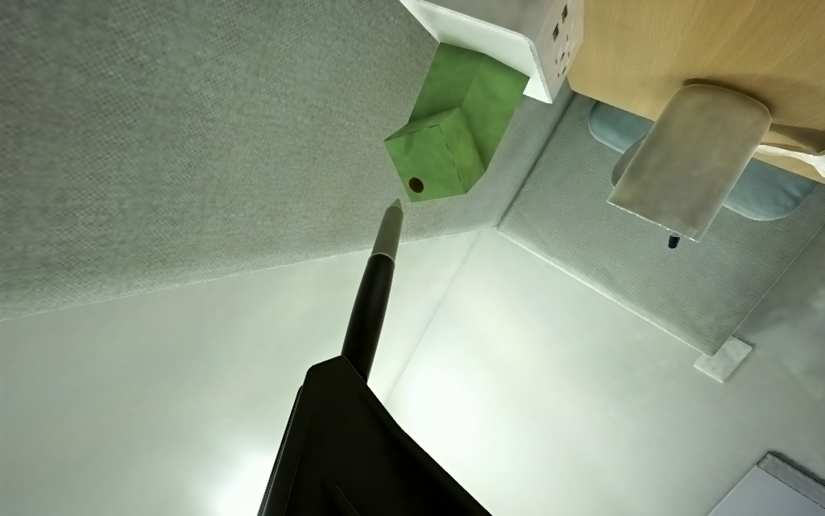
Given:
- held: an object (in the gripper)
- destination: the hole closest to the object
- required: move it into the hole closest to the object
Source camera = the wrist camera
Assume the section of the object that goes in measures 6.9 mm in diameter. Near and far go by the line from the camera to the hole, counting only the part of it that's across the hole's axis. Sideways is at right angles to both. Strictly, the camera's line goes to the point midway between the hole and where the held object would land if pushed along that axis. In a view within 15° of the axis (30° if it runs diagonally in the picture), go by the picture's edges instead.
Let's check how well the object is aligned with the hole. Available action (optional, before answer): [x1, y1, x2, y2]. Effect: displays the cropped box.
[350, 130, 450, 230]
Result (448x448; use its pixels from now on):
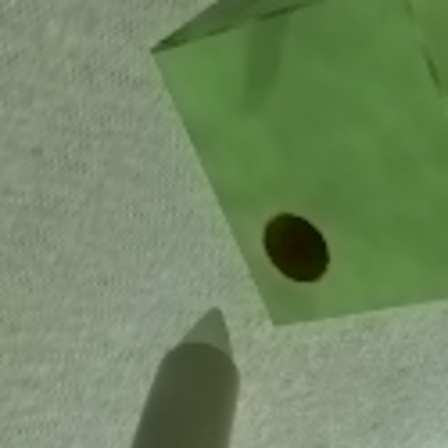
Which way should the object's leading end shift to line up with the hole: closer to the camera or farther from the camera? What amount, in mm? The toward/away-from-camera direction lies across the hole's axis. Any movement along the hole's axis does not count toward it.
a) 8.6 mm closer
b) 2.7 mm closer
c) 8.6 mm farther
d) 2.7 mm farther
b
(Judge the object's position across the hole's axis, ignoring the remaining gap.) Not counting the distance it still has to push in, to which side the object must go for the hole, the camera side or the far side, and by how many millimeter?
To the camera side, 2.7 mm.
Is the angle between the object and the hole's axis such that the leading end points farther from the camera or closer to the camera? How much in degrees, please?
24 degrees farther
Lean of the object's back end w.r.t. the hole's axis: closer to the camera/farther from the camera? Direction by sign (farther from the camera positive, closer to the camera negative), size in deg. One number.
-24
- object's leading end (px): (215, 314)
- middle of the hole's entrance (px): (296, 248)
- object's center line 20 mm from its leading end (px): (197, 385)
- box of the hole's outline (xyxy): [264, 214, 328, 282]
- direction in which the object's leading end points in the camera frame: [0.08, -0.53, 0.84]
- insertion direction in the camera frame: [0.51, -0.57, 0.64]
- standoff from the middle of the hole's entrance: 16.8 mm
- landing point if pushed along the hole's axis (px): (281, 253)
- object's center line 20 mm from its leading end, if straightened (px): (128, 395)
